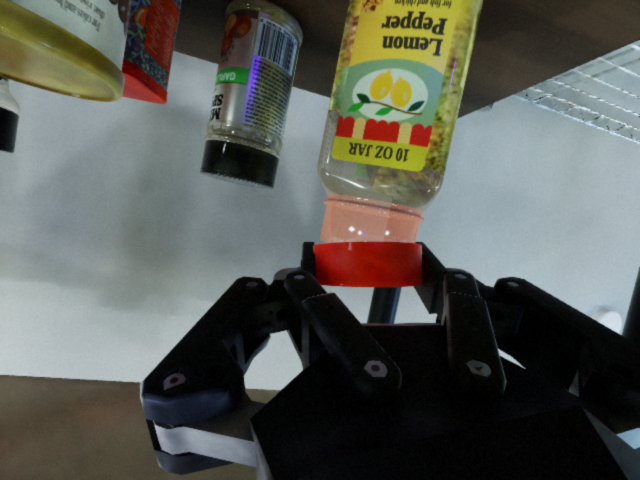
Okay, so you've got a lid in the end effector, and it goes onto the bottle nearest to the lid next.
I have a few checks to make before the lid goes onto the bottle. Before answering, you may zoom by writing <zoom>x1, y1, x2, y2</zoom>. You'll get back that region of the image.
<zoom>280, 160, 480, 360</zoom>
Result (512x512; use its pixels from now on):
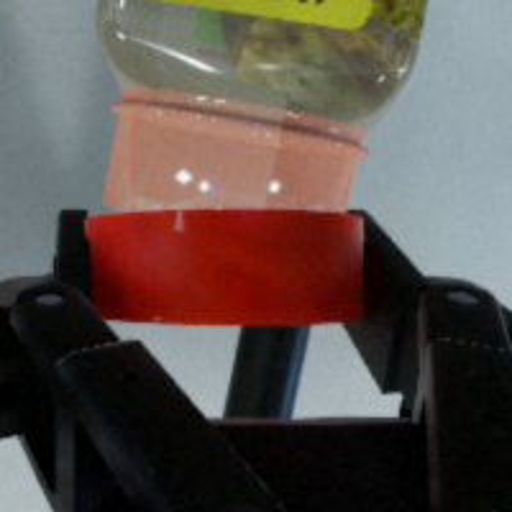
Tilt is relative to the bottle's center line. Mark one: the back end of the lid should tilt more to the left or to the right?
left
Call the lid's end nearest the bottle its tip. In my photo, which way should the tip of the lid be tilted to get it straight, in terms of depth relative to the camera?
Toward the camera
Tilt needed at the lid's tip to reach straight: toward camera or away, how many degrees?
Toward, 7°
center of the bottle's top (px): (235, 136)
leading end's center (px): (219, 220)
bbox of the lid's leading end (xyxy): [85, 208, 362, 228]
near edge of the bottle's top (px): (237, 127)
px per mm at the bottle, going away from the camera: 0.3
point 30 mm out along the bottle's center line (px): (206, 280)
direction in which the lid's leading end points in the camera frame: [0.00, -1.00, 0.09]
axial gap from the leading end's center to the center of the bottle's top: 17.3 mm
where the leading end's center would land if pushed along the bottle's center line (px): (237, 136)
